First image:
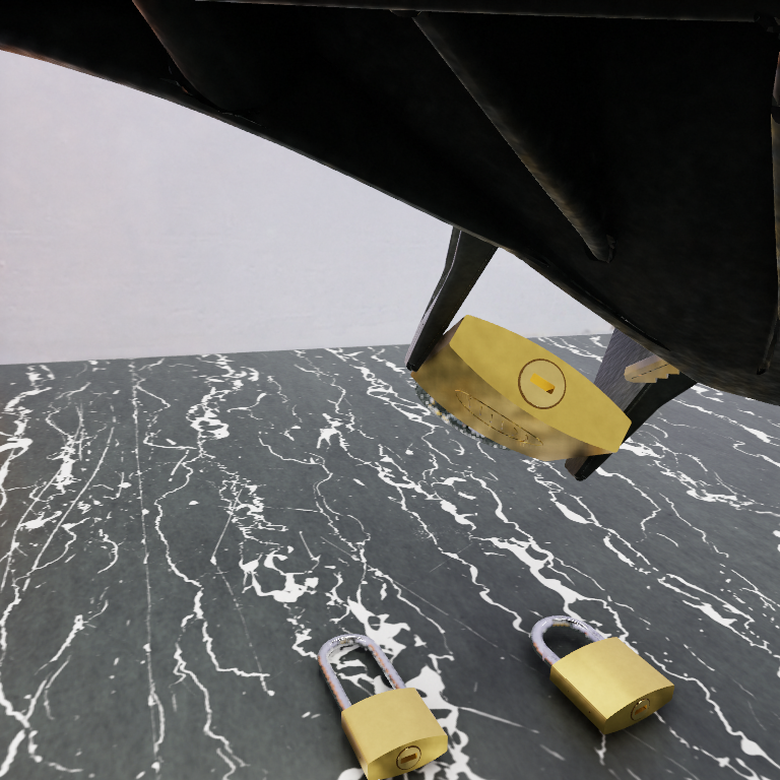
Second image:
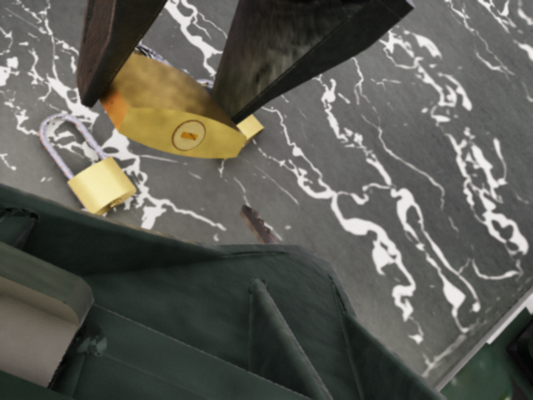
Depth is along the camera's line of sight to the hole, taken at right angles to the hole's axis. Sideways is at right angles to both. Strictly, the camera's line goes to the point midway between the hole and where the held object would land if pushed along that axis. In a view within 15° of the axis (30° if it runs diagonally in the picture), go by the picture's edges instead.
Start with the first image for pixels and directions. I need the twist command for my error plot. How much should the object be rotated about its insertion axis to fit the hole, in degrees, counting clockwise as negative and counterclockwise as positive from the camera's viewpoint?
-14°
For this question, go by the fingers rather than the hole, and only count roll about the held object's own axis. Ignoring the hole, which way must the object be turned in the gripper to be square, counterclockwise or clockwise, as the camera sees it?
It must be turned clockwise in the gripper.
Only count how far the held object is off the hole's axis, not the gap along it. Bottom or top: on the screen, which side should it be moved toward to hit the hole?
top
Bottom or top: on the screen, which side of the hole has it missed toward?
bottom
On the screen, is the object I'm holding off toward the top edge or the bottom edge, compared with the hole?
bottom
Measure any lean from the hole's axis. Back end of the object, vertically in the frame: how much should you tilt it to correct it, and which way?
2°, down
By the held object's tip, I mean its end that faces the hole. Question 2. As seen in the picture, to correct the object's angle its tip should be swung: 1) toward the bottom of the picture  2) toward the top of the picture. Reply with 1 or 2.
2
